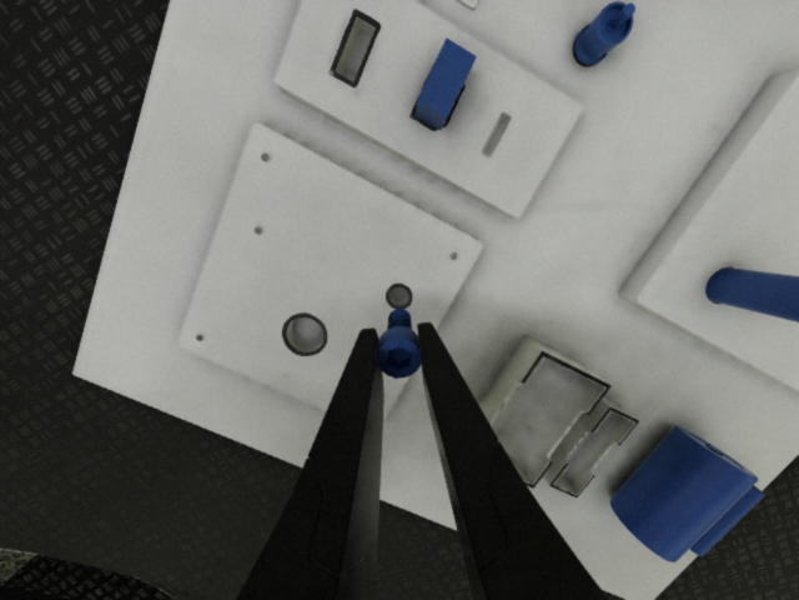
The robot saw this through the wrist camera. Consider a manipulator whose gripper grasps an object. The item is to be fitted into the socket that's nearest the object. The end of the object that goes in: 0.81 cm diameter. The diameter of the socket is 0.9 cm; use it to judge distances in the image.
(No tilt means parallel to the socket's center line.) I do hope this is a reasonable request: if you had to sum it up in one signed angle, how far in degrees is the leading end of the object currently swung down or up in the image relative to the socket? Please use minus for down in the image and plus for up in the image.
+5°

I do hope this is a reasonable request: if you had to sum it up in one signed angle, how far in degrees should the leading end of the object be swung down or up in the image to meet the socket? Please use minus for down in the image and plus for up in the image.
-5°

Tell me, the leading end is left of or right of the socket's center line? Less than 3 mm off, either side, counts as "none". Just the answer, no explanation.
none
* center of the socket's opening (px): (399, 296)
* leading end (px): (399, 318)
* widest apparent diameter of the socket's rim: 20 px
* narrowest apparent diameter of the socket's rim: 19 px
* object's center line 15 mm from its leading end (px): (399, 337)
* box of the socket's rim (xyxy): [389, 287, 408, 306]
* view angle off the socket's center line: 14°
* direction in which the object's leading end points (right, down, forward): [0.00, -0.34, 0.94]
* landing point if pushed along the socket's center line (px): (399, 297)
